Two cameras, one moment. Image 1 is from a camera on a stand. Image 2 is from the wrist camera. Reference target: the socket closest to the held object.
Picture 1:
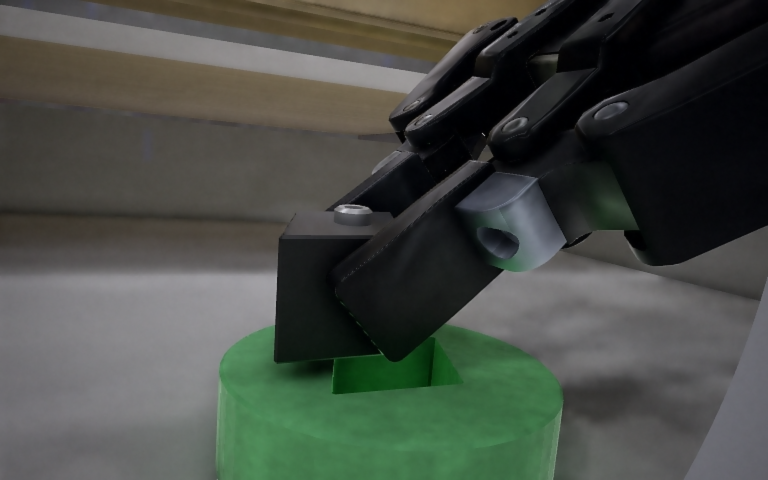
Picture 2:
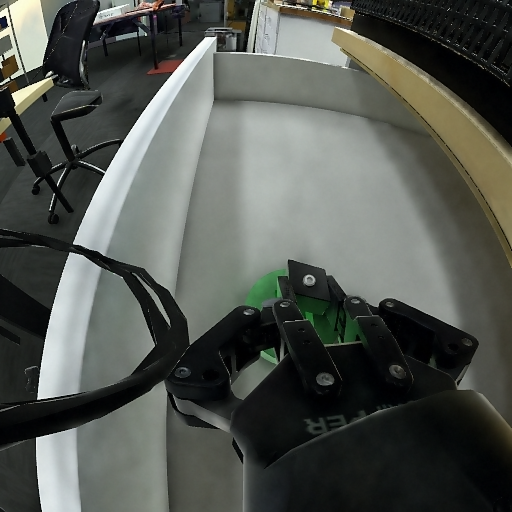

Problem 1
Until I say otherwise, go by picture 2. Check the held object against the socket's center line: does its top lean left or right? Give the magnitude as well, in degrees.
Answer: left, 5 degrees
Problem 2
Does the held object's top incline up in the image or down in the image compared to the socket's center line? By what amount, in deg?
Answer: up, 1 degree
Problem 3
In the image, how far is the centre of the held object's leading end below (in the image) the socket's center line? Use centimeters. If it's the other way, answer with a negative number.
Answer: -1.1
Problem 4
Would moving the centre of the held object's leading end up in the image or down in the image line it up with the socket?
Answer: down
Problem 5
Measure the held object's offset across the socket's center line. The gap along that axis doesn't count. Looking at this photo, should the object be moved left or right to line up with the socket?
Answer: It should be moved left.
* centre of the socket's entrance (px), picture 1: (391, 361)
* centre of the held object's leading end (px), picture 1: (336, 333)
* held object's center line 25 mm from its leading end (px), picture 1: (343, 221)
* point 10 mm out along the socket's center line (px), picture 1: (395, 316)
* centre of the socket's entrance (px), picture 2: (294, 312)
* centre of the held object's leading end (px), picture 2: (302, 295)
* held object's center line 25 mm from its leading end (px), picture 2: (309, 279)
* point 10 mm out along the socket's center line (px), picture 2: (297, 307)
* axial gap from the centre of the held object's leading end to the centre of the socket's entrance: 0.5 cm
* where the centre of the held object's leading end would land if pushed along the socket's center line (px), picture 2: (301, 298)
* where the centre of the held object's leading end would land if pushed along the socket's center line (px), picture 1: (334, 354)
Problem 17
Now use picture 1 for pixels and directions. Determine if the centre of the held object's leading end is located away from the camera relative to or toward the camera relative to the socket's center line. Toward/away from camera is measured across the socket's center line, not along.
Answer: away
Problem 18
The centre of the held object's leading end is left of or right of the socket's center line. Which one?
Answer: left
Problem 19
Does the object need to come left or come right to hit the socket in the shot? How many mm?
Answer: Right, 12 mm
